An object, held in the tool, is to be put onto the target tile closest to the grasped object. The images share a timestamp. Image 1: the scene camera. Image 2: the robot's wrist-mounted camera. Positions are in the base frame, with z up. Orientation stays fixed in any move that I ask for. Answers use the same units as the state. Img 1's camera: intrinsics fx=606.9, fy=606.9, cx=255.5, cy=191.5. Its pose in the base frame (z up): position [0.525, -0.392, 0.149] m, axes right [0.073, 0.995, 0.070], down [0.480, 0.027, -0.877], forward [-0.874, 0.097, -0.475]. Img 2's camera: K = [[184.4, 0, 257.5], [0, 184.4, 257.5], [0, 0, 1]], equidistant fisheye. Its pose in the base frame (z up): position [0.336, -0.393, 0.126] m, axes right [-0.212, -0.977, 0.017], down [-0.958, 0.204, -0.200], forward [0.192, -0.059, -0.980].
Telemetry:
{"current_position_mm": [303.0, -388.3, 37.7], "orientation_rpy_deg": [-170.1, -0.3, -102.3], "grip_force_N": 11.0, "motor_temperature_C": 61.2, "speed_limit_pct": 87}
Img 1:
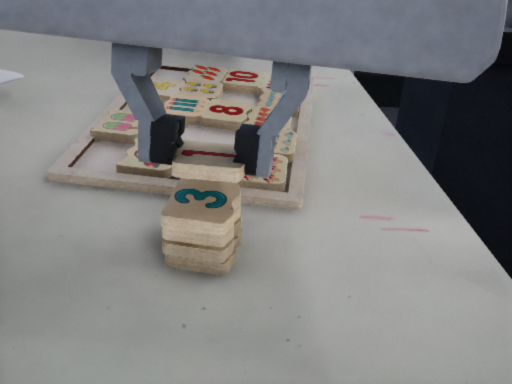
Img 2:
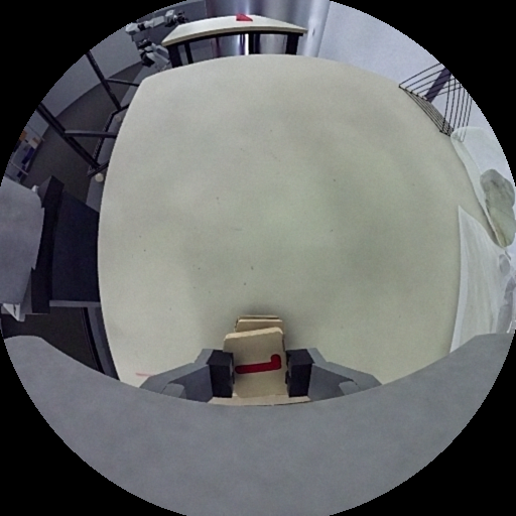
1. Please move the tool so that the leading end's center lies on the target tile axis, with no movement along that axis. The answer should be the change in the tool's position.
[1.3, -1.9, 0.0]
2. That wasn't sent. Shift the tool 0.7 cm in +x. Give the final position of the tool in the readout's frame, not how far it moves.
[310.0, -388.3, 37.7]
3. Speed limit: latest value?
87%
